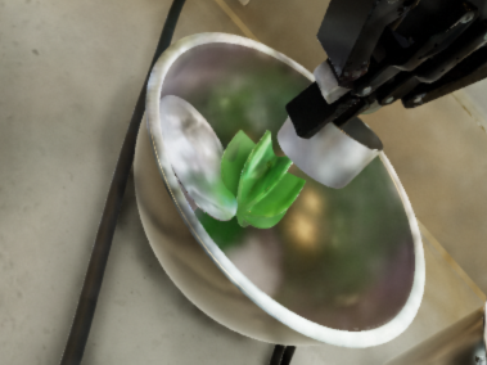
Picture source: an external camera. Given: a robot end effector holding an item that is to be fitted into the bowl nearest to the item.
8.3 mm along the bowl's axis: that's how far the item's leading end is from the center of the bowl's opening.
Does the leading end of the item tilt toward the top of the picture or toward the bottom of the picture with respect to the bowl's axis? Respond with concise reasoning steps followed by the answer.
Leading end at (309, 160)
20 mm back along its center line: (331, 133)
If it were straight, that would be at (334, 140)
The difference has a component of 7.4 px toward the top of the picture
At about 1.87 px/mm, that's 7.4 / 1.87 = 4.0 mm
Its tail end leans asin(4.0 / 20) = 12° that way, so its leading end points toward the bottom of the picture
=> down

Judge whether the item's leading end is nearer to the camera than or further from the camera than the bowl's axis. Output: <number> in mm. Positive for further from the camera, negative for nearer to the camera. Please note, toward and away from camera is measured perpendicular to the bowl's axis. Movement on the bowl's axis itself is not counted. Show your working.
Leading end at (309, 160), bowl at (300, 166)
Gap along the axis ≈ 8.3 mm
Pushed straight in, it lands at (300, 168)
Its miss has a component of 2.0 px nearer to the camera
Scale that way ≈ 0.96 px/mm
Offset = 2.0 / 0.96 = 2.1 mm
=> -2.1

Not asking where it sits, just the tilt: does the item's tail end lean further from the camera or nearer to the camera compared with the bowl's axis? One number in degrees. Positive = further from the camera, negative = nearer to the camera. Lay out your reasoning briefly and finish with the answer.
If it were straight, the item would be seen about 59° from end-on
It's seen about 72° from end-on
Its tail end leans 72 - 59 = 13° further from the camera, so its leading end points nearer to the camera
=> +13

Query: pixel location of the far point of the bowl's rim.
(355, 121)

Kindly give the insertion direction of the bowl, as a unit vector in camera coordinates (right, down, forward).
[-0.64, 0.62, 0.45]

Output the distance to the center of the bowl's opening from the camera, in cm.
35.3 cm

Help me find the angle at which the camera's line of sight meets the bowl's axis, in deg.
58
